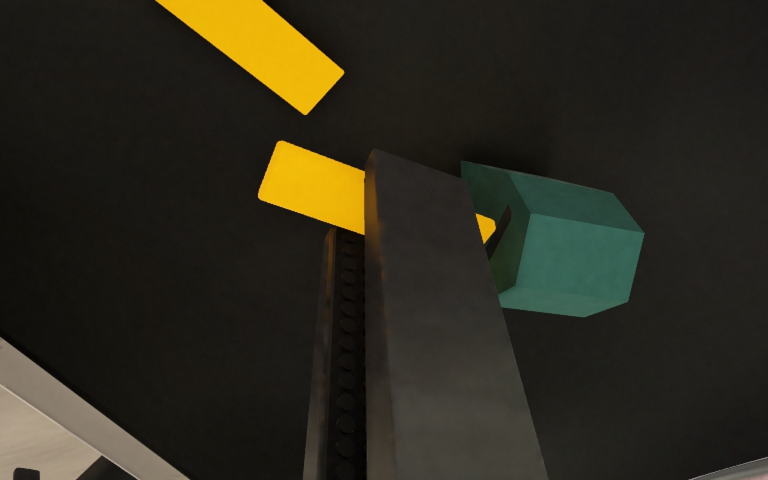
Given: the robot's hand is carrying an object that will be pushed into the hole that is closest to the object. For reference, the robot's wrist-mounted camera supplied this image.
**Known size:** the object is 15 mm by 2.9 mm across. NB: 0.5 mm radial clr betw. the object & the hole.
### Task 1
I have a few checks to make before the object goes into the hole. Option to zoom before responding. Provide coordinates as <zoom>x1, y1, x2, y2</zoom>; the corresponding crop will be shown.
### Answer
<zoom>300, 50, 620, 370</zoom>
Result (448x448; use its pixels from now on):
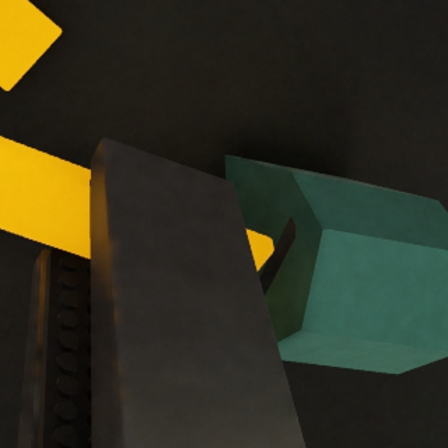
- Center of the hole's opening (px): (273, 265)
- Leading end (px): (251, 276)
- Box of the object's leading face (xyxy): [227, 239, 277, 310]
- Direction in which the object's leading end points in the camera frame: [0.91, 0.31, 0.28]
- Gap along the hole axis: 3.5 mm
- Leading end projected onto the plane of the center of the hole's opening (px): (270, 278)
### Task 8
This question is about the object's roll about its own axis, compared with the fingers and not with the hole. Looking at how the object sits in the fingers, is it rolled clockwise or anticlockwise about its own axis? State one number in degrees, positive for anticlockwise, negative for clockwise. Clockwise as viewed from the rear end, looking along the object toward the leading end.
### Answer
2
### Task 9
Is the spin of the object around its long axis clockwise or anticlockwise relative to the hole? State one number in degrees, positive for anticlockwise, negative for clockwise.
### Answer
-7
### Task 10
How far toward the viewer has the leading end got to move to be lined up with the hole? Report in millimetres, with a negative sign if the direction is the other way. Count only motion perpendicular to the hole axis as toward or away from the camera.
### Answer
0.1
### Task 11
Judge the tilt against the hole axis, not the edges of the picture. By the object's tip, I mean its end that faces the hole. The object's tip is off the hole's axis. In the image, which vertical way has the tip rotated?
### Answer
Down
